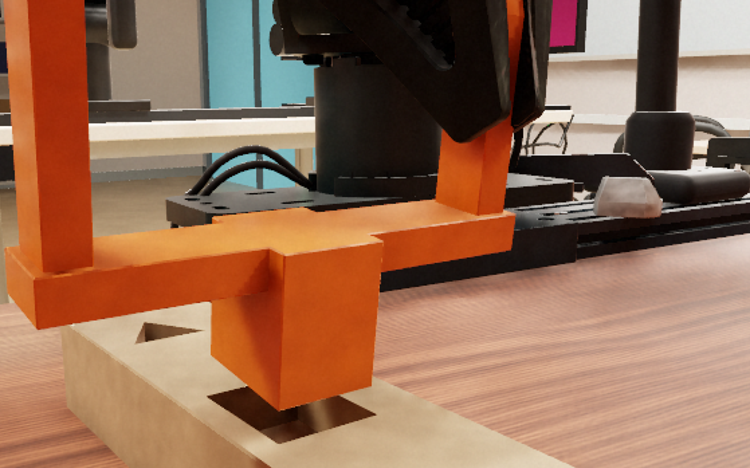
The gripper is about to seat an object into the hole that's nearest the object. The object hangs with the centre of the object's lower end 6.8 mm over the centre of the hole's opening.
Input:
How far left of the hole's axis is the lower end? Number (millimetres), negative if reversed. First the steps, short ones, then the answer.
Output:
Lower end at (288, 371), hole at (288, 405)
Gap along the axis ≈ 6.8 mm
Pushed straight in, it lands at (289, 402)
Its miss has a component of 0.7 px right
Scale that way ≈ 4.85 px/mm
Offset = 0.7 / 4.85 = 0.1 mm
Answer: -0.1
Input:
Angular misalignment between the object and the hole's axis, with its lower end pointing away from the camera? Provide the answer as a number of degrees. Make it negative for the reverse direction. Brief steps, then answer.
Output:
If it were straight, the object would be seen about 70° from end-on
It's seen about 65° from end-on
Its back end leans 70 - 65 = 5° towards the camera, so its lower end points away from the camera
Answer: 5
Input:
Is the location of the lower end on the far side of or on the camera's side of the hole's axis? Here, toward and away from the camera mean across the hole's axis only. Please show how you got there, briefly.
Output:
Lower end at (288, 371), hole at (288, 405)
Gap along the axis ≈ 6.8 mm
Pushed straight in, it lands at (289, 402)
Its miss has a component of 3.0 px away from the camera
Scale that way ≈ 1.85 px/mm
Offset = 3.0 / 1.85 = 1.6 mm
Answer: far side
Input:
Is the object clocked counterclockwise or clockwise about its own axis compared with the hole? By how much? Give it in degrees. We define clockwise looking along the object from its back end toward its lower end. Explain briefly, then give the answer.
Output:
Across its lower end, its midline runs from (241, 382) to (332, 360)
Matched to the hole, that would run from (242, 382) to (332, 360)
So it's rolled about 1° clockwise
Answer: clockwise, 1°
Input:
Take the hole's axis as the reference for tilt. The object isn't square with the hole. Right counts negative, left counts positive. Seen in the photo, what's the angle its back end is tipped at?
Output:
-3°
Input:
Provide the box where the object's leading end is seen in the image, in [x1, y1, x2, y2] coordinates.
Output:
[210, 337, 372, 412]
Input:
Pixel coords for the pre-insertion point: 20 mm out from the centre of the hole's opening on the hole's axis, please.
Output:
(287, 311)
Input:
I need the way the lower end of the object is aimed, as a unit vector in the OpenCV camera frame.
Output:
[-0.05, 0.95, 0.31]
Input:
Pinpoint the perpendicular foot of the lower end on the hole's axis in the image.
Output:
(288, 373)
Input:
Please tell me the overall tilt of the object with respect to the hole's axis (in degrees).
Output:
6°
